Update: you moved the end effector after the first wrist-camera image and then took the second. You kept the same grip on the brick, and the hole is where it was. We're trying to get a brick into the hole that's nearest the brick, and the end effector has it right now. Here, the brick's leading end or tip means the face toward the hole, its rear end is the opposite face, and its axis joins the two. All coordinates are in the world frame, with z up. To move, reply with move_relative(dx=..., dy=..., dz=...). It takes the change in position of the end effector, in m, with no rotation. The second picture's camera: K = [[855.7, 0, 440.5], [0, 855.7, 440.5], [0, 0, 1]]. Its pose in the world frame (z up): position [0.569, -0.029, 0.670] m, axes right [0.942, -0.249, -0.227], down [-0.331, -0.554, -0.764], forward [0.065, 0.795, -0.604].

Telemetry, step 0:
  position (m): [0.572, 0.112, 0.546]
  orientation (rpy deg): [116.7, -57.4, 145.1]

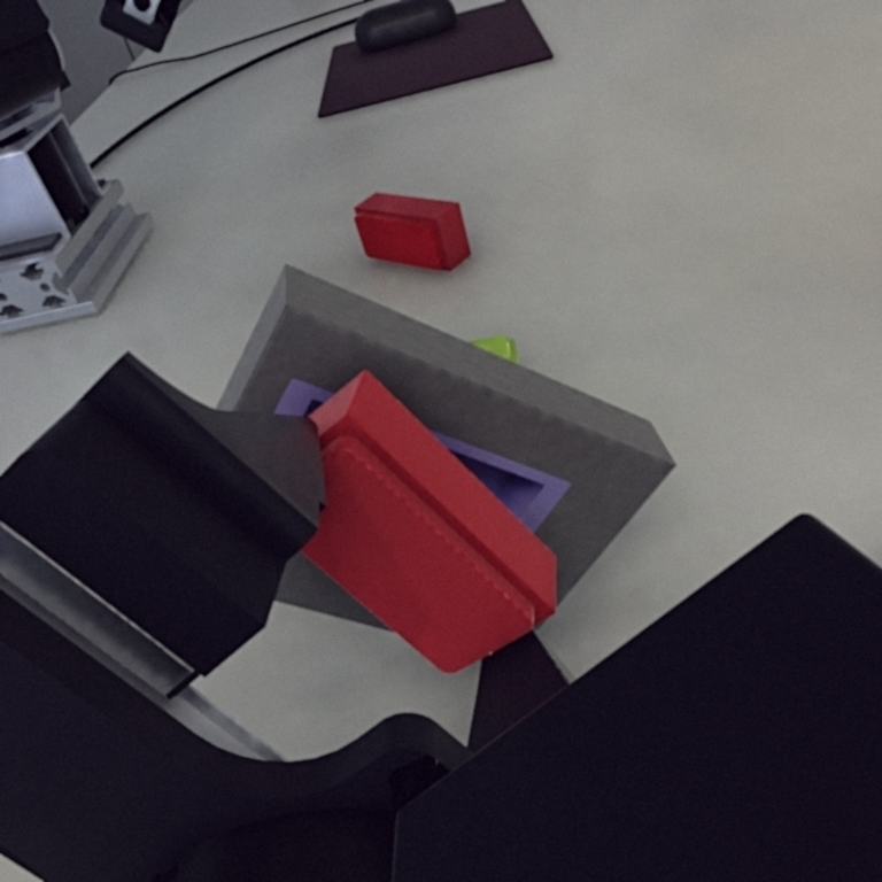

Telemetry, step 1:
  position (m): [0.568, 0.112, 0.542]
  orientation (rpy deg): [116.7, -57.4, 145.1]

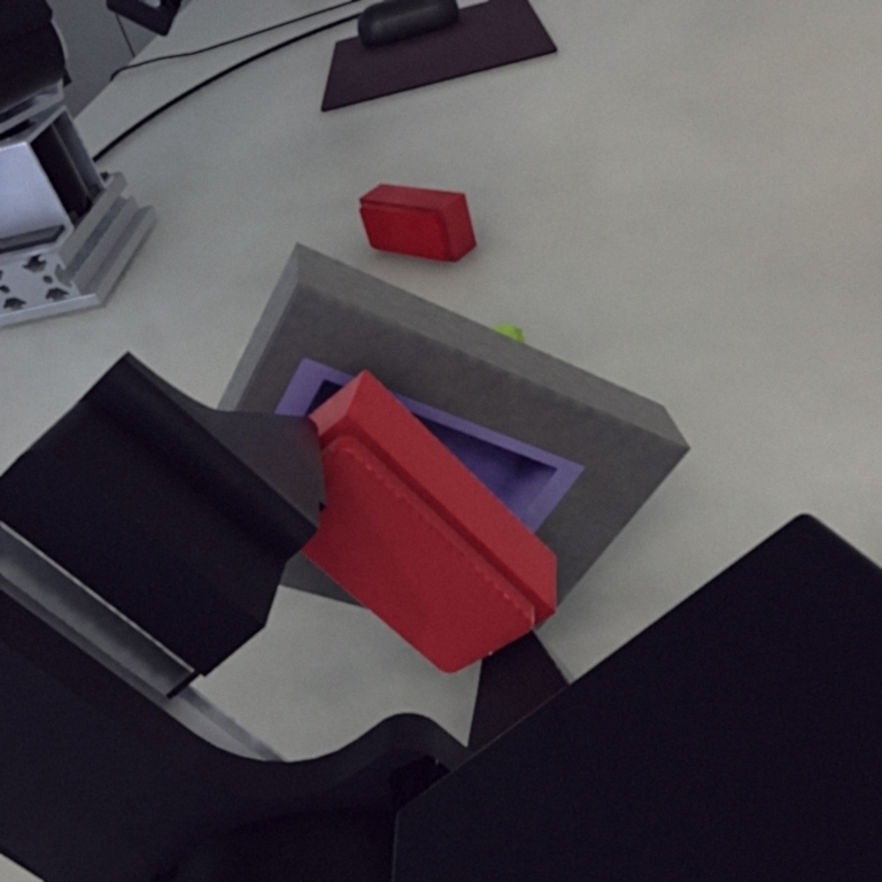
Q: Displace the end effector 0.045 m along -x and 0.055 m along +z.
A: move_relative(dx=-0.045, dy=0.000, dz=0.055)
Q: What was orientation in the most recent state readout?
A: [116.7, -57.4, 145.1]
